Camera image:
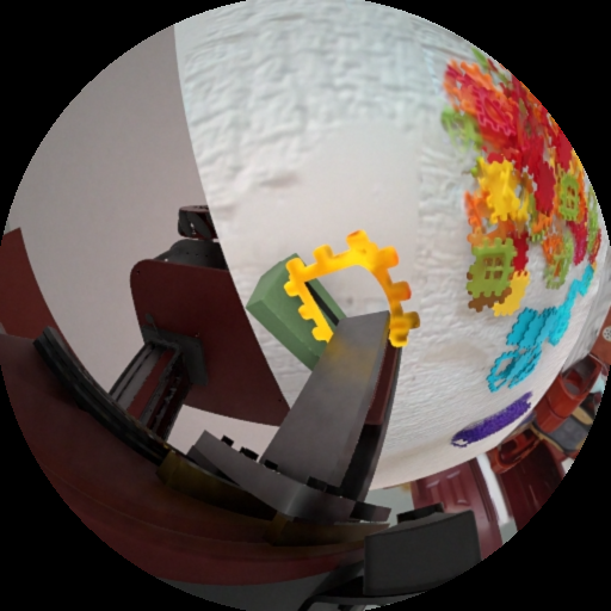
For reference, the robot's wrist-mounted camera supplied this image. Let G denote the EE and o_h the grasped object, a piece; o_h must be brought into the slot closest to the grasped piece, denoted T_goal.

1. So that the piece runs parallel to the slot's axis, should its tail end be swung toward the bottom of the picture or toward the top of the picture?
Up

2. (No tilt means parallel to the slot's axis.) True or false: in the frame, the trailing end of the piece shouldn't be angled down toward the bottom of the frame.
True

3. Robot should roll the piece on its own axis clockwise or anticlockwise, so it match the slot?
anticlockwise

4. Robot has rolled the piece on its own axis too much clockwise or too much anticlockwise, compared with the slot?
clockwise

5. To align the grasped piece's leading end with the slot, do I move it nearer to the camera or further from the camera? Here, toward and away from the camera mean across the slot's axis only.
Further

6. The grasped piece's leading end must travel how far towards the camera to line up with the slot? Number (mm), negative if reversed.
-34.0
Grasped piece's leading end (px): x=301, y=313
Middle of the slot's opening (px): x=326, y=309
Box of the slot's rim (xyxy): [299, 275, 348, 337]
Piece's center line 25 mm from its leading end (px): x=344, y=303
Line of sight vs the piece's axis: 49°
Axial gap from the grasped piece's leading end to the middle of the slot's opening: 8.7 mm
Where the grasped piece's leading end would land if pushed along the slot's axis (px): x=289, y=317
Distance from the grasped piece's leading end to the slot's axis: 34.1 mm
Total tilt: 5°
